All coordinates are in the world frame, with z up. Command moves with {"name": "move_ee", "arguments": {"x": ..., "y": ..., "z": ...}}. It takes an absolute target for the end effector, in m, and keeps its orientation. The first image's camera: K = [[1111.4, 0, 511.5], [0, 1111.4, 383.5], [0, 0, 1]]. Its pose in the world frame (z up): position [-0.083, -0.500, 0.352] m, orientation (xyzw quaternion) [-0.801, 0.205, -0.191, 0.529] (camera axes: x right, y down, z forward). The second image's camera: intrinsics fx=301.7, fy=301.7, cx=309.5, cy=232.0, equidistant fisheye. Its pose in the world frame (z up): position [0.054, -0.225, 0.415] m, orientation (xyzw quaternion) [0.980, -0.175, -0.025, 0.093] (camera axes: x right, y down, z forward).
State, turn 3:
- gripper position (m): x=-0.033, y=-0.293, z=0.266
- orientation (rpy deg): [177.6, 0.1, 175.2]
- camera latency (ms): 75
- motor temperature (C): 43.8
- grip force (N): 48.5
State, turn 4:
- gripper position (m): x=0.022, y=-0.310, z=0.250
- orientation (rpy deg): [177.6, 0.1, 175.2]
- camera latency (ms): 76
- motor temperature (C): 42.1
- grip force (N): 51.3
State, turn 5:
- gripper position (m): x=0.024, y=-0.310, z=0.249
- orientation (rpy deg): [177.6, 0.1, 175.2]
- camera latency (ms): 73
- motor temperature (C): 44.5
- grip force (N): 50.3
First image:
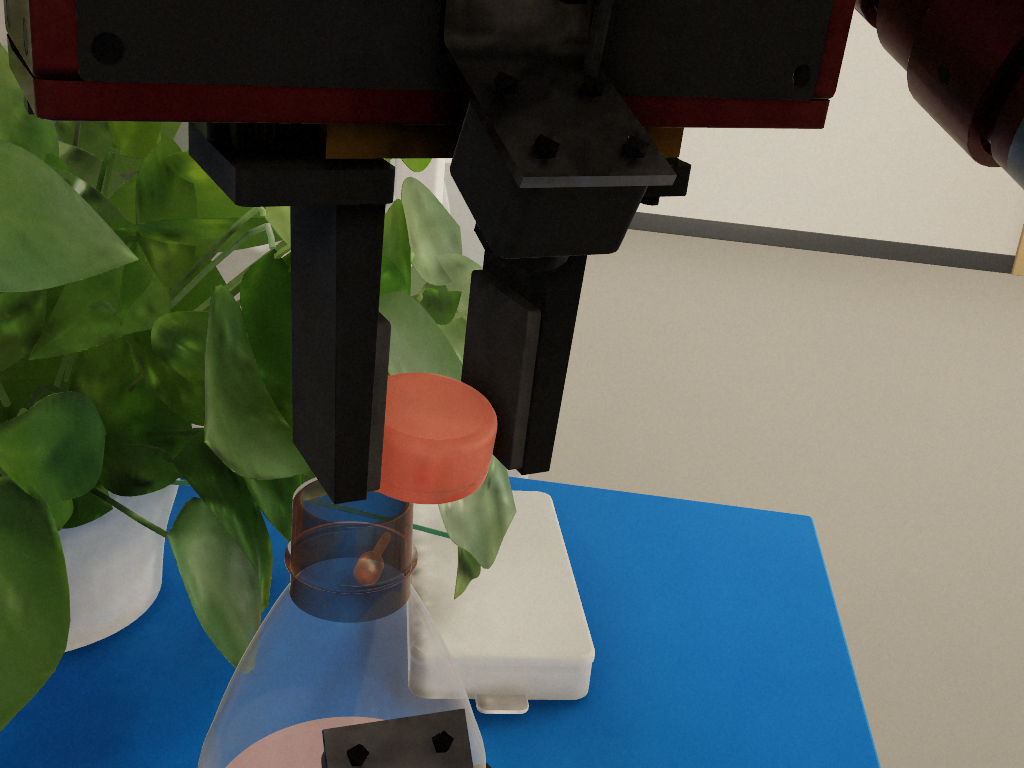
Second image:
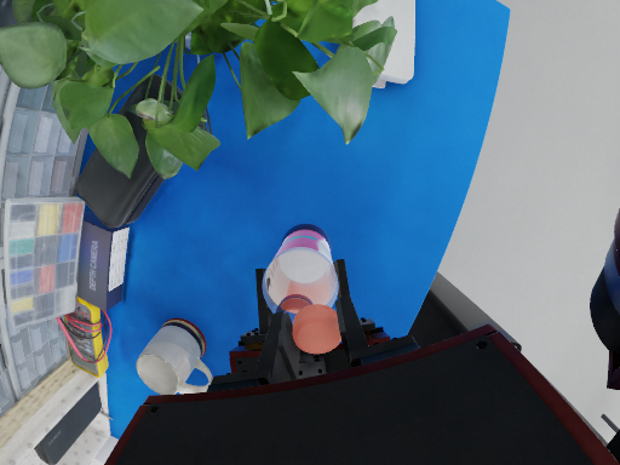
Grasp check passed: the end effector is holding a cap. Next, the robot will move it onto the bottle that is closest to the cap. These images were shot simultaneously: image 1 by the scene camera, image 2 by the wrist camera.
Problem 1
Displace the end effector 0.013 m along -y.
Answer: {"name": "move_ee", "arguments": {"x": 0.024, "y": -0.323, "z": 0.249}}
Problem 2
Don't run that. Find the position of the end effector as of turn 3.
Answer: x=-0.033, y=-0.293, z=0.266
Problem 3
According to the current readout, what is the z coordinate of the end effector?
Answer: 0.249
